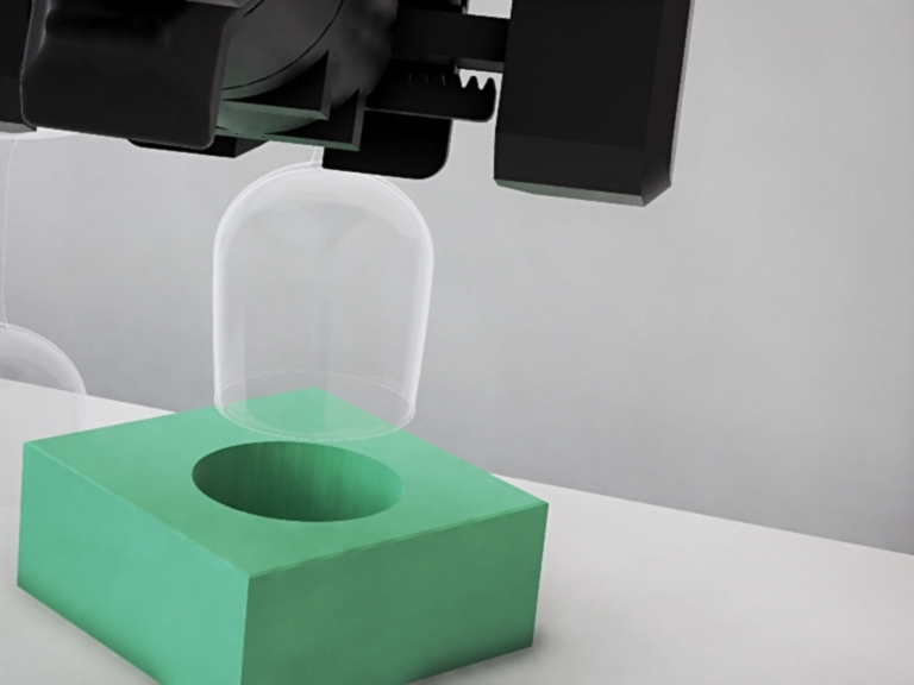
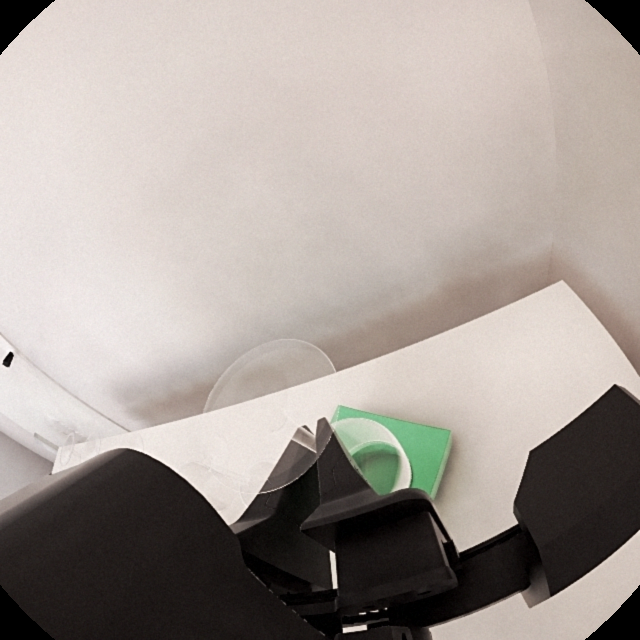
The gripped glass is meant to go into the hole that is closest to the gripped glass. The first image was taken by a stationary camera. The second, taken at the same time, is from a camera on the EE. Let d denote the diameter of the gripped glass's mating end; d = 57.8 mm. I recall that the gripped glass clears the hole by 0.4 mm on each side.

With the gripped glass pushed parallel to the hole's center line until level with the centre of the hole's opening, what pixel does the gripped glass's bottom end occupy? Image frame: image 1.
(307, 486)

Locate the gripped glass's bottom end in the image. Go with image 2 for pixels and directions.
(373, 476)

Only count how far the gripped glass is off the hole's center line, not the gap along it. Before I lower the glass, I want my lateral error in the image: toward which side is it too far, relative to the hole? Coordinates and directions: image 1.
The right.

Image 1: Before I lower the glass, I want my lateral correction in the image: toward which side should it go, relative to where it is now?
The left.

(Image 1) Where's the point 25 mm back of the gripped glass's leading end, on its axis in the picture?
(320, 318)

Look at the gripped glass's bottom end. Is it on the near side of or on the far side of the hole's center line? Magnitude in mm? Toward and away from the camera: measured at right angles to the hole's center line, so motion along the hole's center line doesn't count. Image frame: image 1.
5 mm to the near side

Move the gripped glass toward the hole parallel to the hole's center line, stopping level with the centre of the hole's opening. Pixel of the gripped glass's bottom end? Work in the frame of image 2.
(381, 481)

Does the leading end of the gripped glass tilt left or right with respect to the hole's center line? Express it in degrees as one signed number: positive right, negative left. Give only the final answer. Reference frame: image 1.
0.9

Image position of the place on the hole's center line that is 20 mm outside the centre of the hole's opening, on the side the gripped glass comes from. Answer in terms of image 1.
(304, 412)

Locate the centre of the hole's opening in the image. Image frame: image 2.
(375, 478)

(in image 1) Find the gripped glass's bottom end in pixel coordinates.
(314, 405)

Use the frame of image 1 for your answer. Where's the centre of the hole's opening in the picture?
(298, 480)

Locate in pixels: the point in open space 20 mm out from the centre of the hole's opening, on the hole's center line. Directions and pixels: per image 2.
(368, 474)
